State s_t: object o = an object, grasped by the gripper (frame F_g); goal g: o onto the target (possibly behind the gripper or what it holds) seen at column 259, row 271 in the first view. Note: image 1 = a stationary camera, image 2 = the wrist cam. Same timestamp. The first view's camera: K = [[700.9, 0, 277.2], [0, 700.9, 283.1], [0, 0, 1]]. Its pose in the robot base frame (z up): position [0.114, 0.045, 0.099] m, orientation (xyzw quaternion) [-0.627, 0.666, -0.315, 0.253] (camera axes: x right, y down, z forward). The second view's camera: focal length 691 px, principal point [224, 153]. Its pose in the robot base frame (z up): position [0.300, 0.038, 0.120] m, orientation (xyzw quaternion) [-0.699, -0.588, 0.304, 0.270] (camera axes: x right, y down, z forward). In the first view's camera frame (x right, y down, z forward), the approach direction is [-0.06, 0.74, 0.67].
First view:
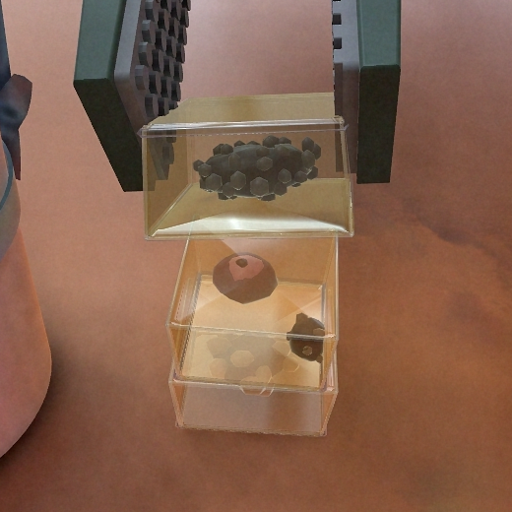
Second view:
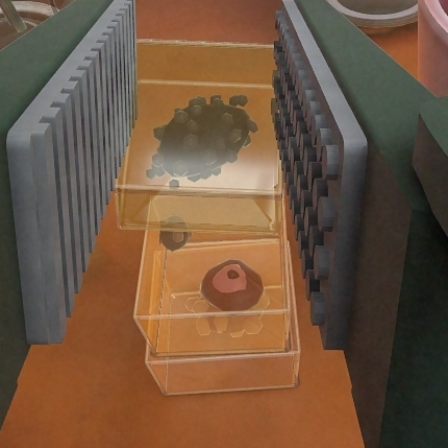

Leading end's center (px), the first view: [260, 208]
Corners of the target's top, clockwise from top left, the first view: [192, 212], [339, 225], [340, 341], [163, 326]
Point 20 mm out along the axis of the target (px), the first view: [264, 180]
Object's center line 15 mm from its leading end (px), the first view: [254, 112]
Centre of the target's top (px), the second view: [213, 247]
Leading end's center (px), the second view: [203, 154]
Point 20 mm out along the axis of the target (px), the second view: [200, 176]
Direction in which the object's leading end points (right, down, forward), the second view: [-0.02, 0.46, 0.89]
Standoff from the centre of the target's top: 19.2 mm
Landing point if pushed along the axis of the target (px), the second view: [215, 222]
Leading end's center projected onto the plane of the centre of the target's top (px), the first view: [255, 296]
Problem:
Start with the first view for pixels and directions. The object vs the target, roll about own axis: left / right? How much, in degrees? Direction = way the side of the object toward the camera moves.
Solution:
Left, 1.8°
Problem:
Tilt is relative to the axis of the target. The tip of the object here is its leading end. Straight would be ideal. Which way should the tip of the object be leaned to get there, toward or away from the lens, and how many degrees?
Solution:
Away from the lens, 20.7°
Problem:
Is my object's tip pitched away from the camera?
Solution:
No.
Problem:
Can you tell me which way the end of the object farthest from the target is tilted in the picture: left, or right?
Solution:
Left
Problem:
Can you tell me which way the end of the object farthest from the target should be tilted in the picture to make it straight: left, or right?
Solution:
Right
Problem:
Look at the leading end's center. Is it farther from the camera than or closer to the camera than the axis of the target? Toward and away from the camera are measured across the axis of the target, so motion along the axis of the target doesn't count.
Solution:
Closer
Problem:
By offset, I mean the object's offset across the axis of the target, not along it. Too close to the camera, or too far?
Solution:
Too close.
